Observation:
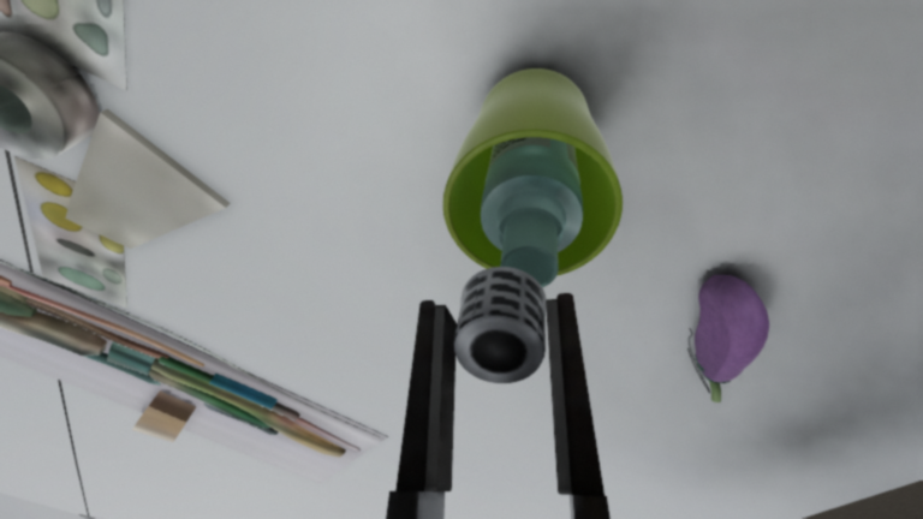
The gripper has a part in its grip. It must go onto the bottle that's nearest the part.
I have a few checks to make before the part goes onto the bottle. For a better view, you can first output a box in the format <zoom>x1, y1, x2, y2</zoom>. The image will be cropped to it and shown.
<zoom>370, 200, 590, 420</zoom>
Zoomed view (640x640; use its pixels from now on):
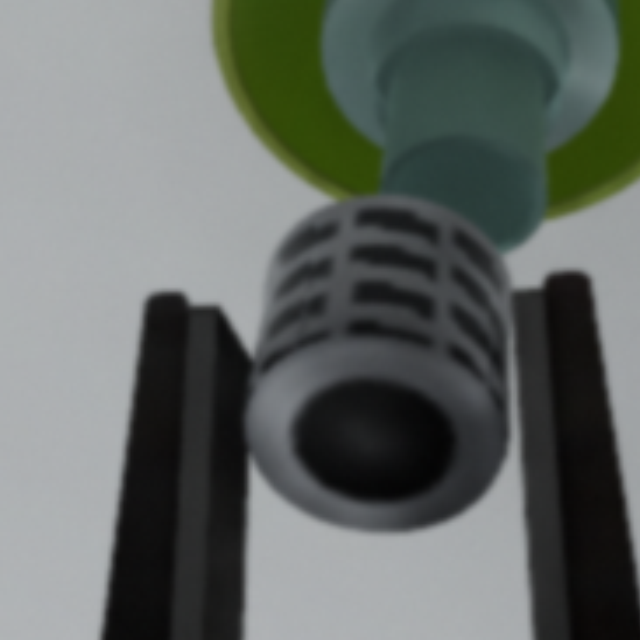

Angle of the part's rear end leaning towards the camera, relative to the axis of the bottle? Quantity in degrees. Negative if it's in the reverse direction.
10

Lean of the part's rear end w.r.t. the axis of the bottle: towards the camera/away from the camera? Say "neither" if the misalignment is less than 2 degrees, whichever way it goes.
Towards

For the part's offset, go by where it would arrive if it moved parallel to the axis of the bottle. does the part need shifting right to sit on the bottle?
yes
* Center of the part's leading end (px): (387, 300)
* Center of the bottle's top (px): (462, 201)
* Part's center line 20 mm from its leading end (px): (375, 420)
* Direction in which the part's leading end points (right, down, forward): [0.14, -0.50, 0.85]
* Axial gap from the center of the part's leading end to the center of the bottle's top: 17.4 mm
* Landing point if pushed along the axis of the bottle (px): (396, 197)
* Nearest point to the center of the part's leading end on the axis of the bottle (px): (459, 304)
